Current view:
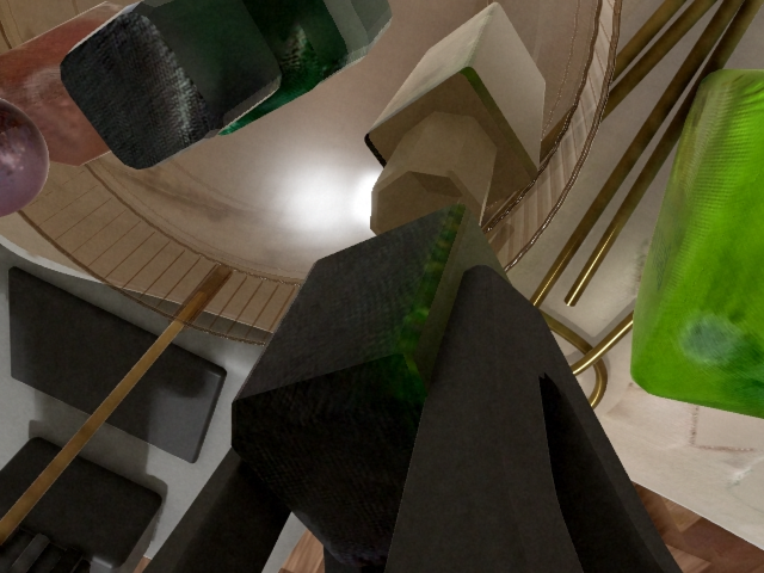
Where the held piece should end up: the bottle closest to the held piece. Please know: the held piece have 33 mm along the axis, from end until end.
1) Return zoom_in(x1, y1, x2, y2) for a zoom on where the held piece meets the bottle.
zoom_in(210, 123, 660, 573)
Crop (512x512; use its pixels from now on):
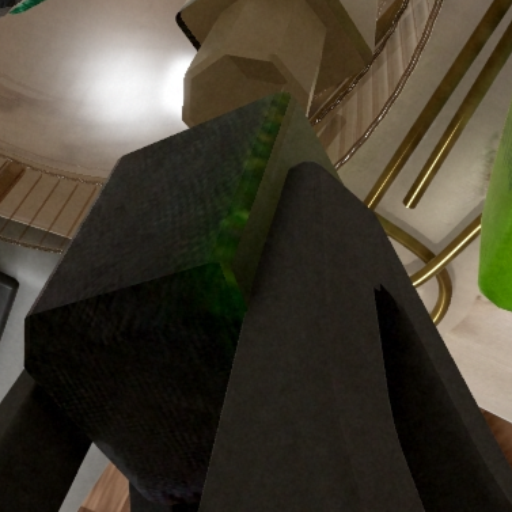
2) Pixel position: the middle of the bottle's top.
(243, 108)
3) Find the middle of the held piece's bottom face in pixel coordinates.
(251, 216)
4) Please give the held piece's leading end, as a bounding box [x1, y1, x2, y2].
[111, 86, 392, 314]
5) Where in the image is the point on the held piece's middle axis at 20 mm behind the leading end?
(220, 322)
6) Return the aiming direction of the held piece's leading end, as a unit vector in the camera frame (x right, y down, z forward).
[0.24, -0.58, 0.78]
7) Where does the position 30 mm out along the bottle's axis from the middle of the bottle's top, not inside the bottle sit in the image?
(201, 210)
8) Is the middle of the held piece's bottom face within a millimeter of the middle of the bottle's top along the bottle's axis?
no
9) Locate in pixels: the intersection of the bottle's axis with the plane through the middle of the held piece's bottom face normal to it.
(202, 207)
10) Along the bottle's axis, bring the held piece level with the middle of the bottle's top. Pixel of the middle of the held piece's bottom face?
(283, 113)
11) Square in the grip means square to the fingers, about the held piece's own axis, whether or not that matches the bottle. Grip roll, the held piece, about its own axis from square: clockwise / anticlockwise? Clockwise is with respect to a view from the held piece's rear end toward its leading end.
clockwise
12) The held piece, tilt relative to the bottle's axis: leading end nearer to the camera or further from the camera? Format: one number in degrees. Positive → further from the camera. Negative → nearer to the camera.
-1
